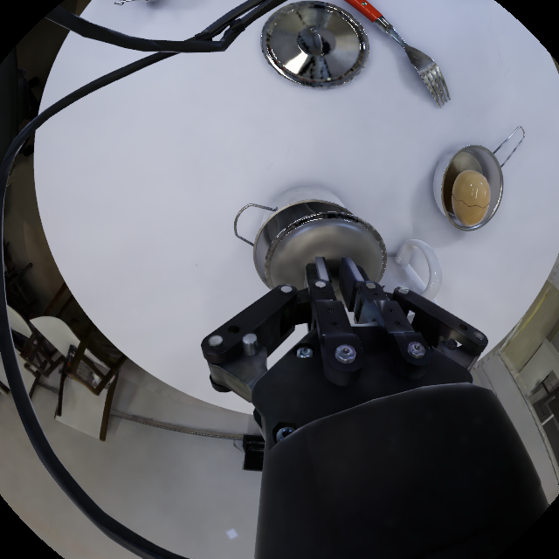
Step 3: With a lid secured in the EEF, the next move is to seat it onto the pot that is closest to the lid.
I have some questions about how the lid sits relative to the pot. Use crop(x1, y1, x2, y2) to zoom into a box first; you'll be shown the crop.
crop(220, 100, 460, 340)
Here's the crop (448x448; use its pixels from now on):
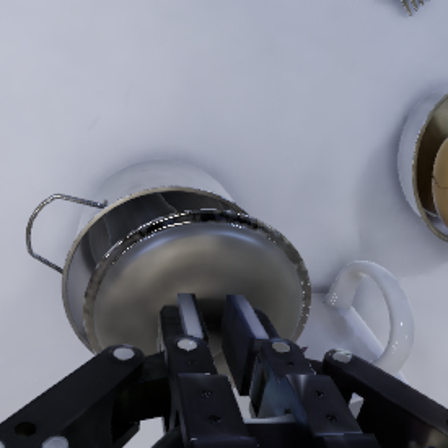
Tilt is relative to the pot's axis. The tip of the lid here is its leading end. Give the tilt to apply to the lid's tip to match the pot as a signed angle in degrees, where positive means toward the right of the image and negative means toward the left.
-2°
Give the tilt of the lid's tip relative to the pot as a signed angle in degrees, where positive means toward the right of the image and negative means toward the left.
+2°
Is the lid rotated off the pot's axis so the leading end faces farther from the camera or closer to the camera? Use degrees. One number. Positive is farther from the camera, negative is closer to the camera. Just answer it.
-6
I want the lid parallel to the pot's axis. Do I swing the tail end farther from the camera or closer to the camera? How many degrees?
6° closer
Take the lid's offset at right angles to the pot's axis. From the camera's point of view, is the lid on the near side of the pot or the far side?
The far side.
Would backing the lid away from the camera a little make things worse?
Yes
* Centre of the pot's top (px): (171, 293)
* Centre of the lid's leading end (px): (199, 316)
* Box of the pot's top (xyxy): [62, 187, 277, 379]
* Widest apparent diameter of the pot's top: 216 px
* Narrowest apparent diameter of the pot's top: 192 px
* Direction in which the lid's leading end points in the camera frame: [0.03, -0.64, 0.76]
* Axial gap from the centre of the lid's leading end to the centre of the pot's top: 13 mm
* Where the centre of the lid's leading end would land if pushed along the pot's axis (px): (195, 300)
